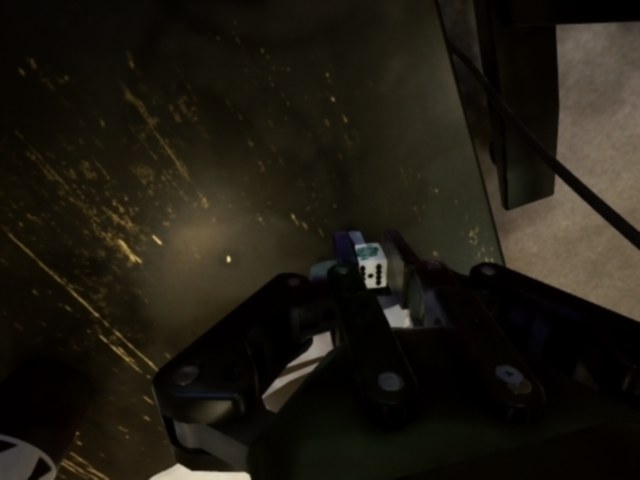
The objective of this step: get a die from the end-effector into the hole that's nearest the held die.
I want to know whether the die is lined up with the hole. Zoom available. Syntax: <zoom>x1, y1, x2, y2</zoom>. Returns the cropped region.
<zoom>320, 220, 420, 320</zoom>
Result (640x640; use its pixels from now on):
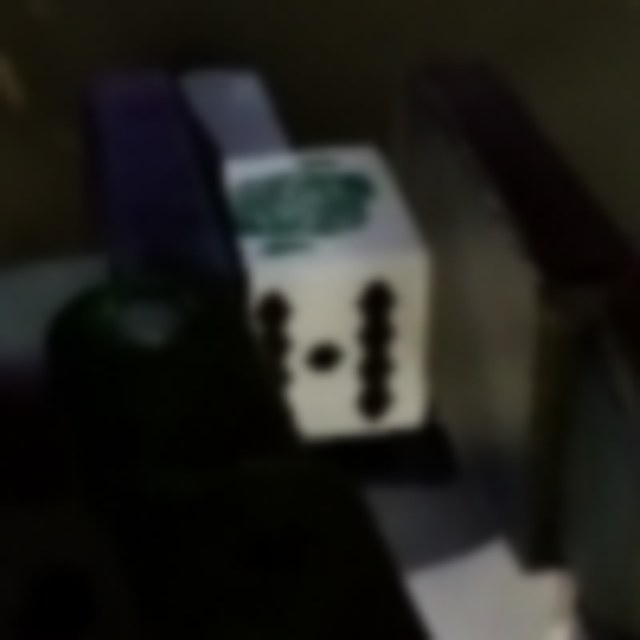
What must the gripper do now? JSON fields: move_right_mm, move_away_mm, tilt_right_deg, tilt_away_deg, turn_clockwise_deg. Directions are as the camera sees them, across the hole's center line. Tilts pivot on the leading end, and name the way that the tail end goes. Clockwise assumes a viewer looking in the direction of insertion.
{"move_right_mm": 0.3, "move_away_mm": -0.1, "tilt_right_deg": 1, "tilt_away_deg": 1, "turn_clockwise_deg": 4}
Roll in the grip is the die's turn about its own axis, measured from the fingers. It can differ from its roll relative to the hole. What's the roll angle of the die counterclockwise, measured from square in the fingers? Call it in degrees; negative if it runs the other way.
3
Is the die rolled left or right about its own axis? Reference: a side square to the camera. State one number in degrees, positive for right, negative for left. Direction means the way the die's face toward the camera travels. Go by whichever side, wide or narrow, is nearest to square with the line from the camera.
14
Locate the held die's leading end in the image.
[299, 379]
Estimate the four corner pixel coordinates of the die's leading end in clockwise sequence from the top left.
[178, 328], [374, 308], [429, 433], [217, 456]
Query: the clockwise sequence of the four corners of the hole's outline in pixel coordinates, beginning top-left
[179, 344], [391, 335], [435, 470], [205, 481]
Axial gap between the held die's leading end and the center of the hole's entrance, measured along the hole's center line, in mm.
2.4 mm
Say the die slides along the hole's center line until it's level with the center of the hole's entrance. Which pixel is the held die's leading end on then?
[297, 404]
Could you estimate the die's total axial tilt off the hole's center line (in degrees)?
1 degree
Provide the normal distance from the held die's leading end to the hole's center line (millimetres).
0.4 mm
